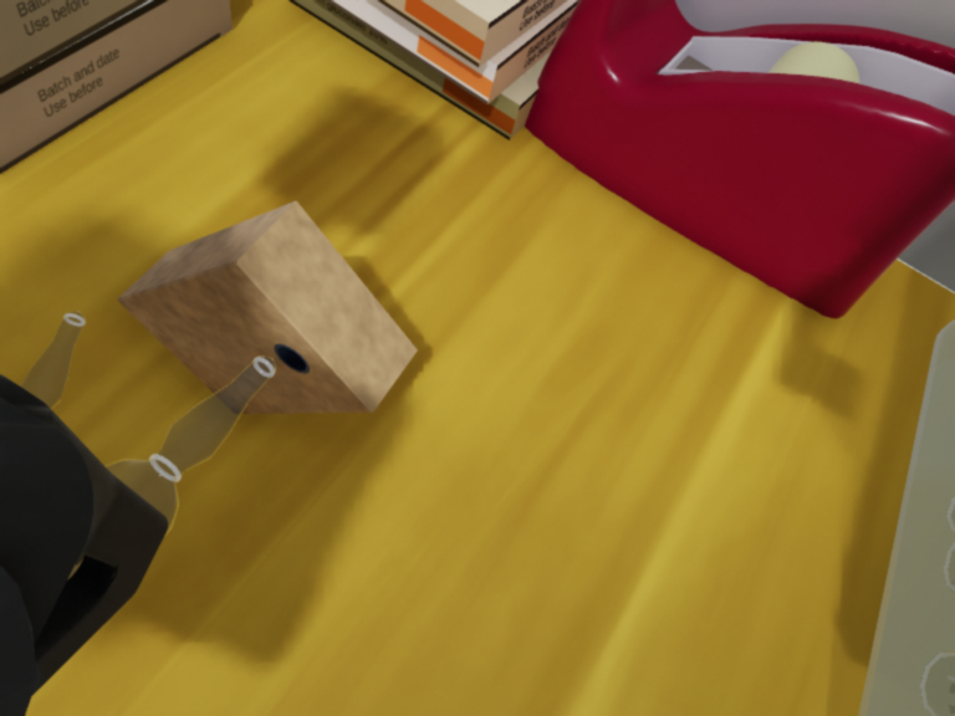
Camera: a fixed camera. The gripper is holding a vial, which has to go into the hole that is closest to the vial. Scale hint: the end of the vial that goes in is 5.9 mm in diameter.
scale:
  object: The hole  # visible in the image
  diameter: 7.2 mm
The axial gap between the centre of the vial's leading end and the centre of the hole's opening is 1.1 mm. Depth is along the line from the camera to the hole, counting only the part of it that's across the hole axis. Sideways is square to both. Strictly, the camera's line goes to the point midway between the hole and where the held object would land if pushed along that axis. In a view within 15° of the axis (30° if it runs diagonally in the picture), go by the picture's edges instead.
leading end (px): (272, 358)
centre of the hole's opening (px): (291, 358)
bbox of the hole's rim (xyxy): [277, 346, 306, 370]
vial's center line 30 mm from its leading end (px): (173, 460)
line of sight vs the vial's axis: 60°
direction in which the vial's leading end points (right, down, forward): [0.44, -0.63, 0.64]
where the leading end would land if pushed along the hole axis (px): (276, 354)
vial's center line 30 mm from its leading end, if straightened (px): (176, 470)
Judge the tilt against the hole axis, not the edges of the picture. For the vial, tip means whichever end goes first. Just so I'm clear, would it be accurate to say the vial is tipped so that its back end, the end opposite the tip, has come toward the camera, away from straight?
Yes
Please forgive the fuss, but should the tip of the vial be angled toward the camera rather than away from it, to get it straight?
Yes
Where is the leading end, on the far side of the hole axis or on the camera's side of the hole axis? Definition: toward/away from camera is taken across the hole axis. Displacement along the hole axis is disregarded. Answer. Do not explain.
far side
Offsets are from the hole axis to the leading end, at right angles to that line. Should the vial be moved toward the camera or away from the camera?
toward the camera
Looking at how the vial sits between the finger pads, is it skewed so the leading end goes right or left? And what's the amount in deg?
0°
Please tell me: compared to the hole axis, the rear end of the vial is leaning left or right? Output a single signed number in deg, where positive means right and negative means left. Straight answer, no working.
-3
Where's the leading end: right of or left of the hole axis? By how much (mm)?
left, 3.1 mm
